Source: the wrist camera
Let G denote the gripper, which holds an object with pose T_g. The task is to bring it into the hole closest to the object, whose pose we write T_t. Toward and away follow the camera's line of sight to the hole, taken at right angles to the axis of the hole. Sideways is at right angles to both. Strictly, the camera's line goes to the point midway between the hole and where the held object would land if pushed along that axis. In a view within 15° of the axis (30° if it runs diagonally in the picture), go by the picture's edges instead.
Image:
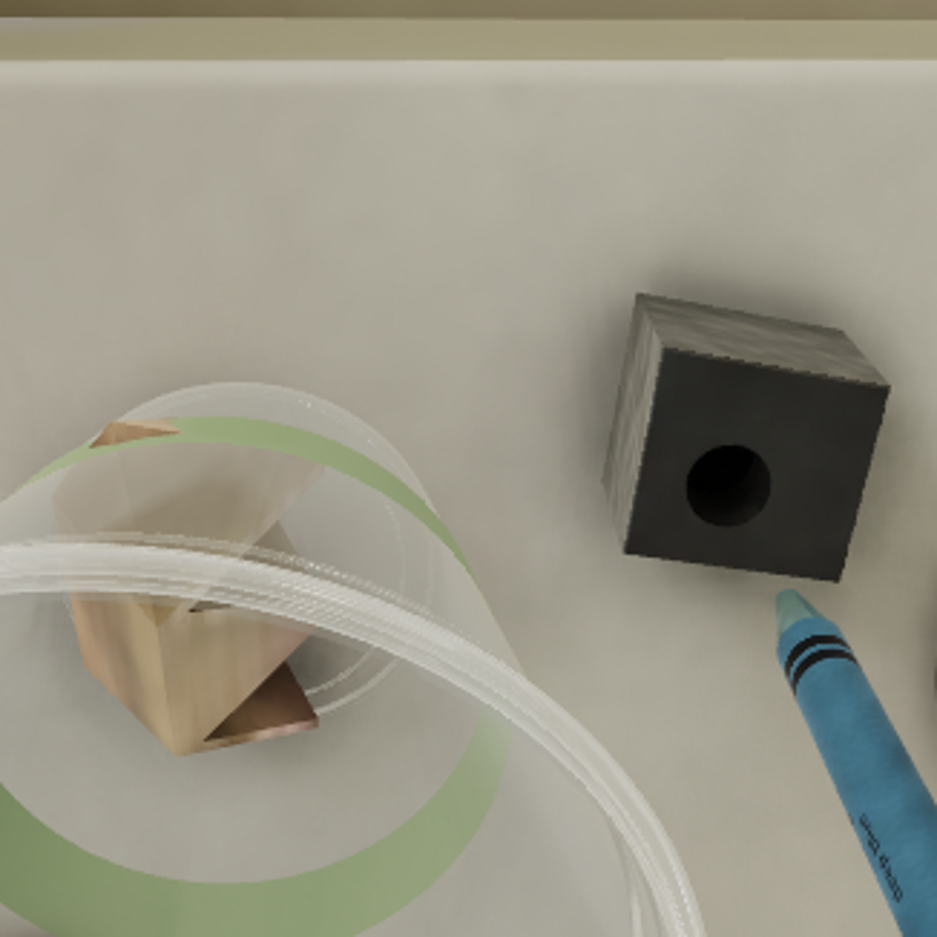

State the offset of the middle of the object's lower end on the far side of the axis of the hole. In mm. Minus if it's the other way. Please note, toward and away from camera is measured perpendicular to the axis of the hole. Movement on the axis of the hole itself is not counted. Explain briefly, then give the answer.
Leading end at (786, 600), hole at (728, 486)
Gap along the axis ≈ 22.5 mm
Pushed straight in, it lands at (752, 528)
Its miss has a component of 47.7 px further from the camera
Scale that way ≈ 7.12 px/mm
Offset = 47.7 / 7.12 = 6.7 mm
=> 6.7
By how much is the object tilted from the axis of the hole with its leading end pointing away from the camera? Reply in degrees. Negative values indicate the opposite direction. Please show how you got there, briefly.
If it were straight, the object would be seen about 28° from end-on
It's seen about 28° from end-on
Its rear end leans 28 - 28 = 0°
=> 0
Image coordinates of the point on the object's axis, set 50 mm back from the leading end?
(902, 833)
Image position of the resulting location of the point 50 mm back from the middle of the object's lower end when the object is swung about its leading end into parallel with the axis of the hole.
(898, 830)
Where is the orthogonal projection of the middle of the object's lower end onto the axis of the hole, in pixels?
(761, 555)
